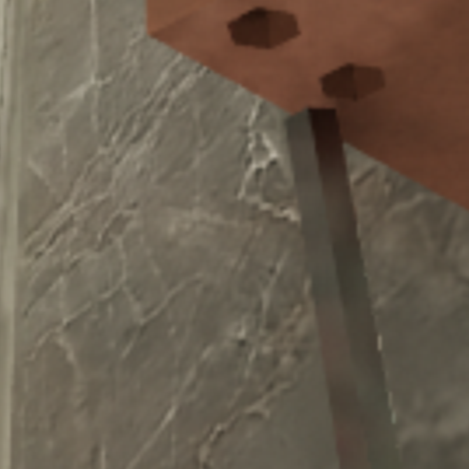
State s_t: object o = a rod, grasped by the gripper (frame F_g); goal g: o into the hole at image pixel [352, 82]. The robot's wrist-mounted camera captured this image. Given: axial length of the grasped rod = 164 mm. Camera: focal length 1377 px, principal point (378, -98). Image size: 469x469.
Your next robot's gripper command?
Swing the rod's rear end 4 deg left, pivoting on its leading end. Move the rod 4 mm right and 2 mm to the near side. Then guide it straight in.
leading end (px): (312, 121)
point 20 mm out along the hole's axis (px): (379, 302)
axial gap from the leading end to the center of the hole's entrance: 2 mm
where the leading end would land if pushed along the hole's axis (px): (309, 99)
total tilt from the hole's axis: 4 deg
